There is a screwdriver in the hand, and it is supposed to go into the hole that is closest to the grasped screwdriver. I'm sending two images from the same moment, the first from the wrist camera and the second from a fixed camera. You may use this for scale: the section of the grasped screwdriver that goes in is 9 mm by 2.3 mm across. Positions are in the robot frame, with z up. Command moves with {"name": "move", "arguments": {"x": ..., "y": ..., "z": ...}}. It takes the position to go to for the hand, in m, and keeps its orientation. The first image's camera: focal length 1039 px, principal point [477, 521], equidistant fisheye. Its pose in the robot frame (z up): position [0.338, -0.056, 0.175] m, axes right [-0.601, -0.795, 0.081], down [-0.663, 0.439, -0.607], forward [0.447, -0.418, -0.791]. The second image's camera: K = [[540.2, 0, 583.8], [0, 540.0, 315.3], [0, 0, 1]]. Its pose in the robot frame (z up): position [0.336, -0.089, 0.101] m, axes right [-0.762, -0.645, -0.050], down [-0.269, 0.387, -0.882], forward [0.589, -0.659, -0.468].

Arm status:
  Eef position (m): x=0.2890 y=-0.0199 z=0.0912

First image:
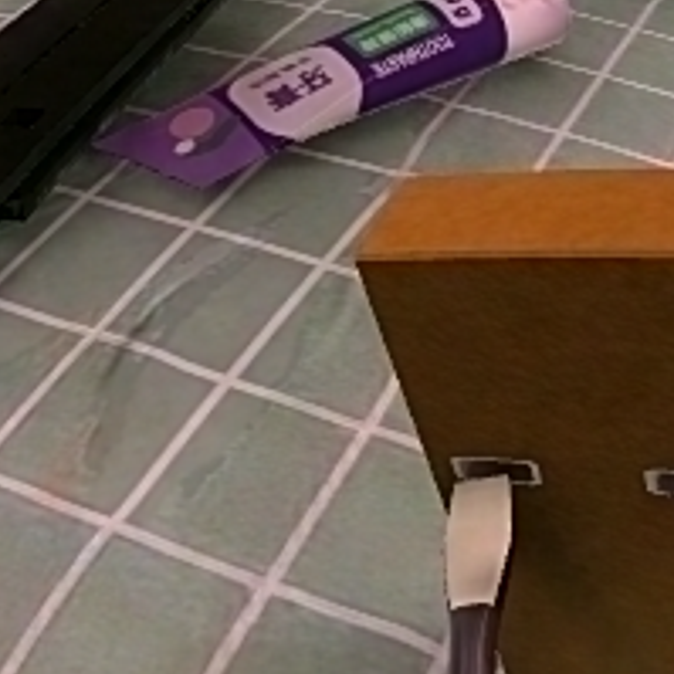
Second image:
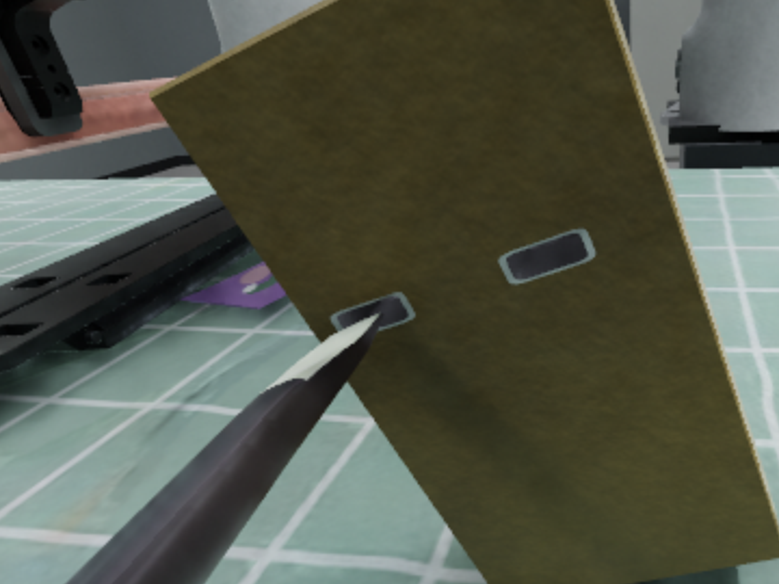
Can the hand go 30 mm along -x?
{"name": "move", "arguments": {"x": 0.2590, "y": -0.0199, "z": 0.0912}}
